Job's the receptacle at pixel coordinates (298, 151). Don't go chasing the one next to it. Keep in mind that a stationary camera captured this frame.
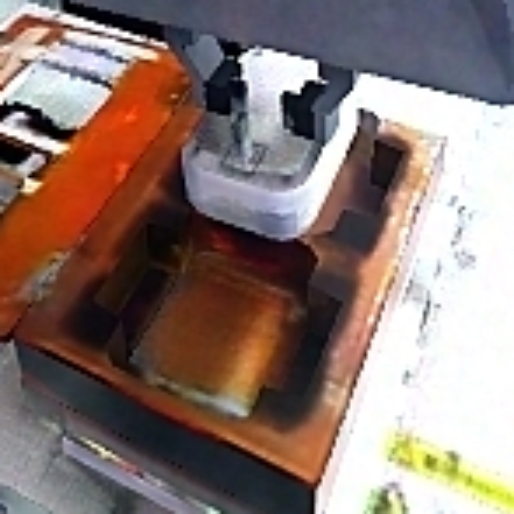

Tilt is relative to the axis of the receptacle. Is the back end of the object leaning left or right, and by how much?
Left, 4°
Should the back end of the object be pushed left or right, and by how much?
Right, 4°
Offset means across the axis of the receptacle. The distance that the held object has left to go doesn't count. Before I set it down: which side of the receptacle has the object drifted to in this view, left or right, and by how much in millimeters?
Left, 11 millimeters
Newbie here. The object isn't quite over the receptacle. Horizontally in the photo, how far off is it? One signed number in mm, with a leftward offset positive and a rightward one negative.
+11 mm
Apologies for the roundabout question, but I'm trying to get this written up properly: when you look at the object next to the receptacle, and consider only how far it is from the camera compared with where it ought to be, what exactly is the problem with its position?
It's too close to the camera
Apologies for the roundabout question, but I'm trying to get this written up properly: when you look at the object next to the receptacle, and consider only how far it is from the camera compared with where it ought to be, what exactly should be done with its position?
Move it farther from the camera
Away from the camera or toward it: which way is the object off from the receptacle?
toward
